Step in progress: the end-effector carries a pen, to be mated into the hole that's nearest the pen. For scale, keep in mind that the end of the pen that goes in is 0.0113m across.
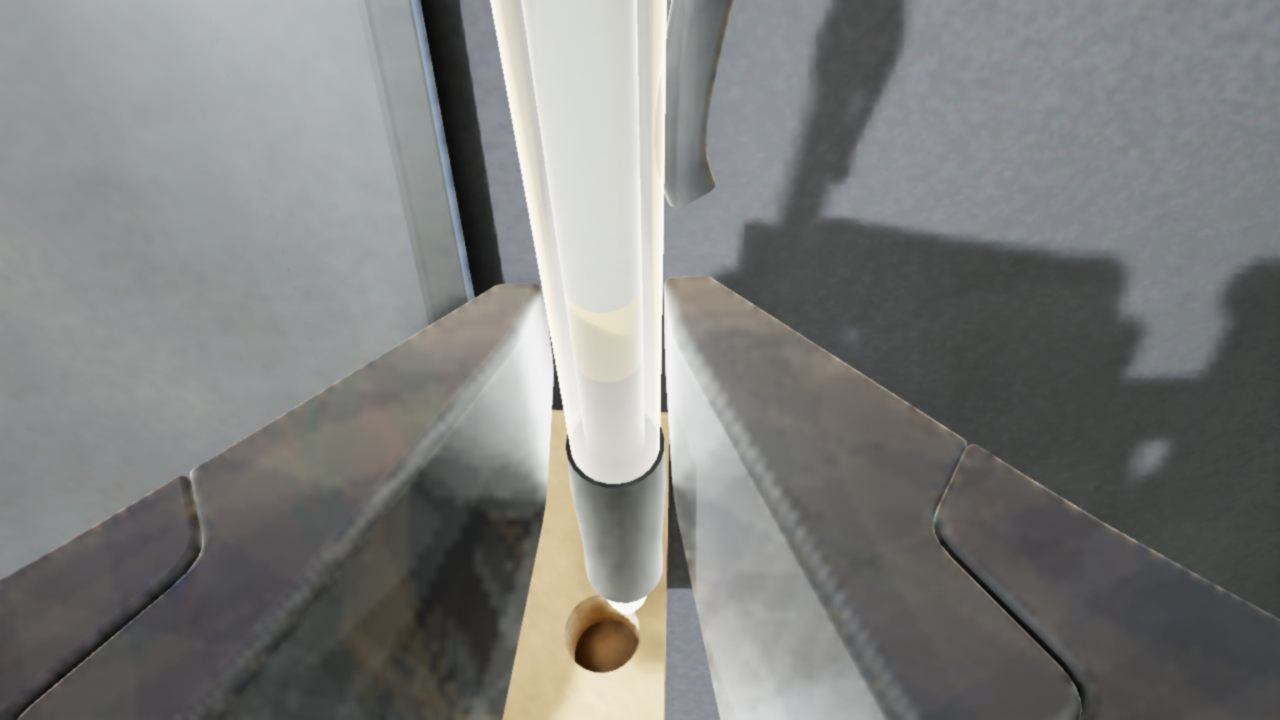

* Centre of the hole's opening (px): [602, 632]
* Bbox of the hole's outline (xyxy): [564, 594, 639, 672]
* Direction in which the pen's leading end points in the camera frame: [0.01, 0.57, 0.82]
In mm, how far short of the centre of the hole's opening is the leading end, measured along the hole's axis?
Unclear when looking along the axis: probably 1 to 17 mm. A side view would settle it.
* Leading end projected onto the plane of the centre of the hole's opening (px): [628, 611]
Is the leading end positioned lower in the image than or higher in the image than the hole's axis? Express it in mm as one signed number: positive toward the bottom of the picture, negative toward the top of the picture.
-3.5
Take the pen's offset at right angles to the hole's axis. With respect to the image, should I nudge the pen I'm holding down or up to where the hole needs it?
down
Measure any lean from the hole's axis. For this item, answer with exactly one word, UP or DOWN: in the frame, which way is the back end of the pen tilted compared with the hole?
UP
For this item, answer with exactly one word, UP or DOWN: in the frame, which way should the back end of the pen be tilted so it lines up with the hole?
DOWN
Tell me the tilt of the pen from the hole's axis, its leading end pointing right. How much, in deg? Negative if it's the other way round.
-0.1
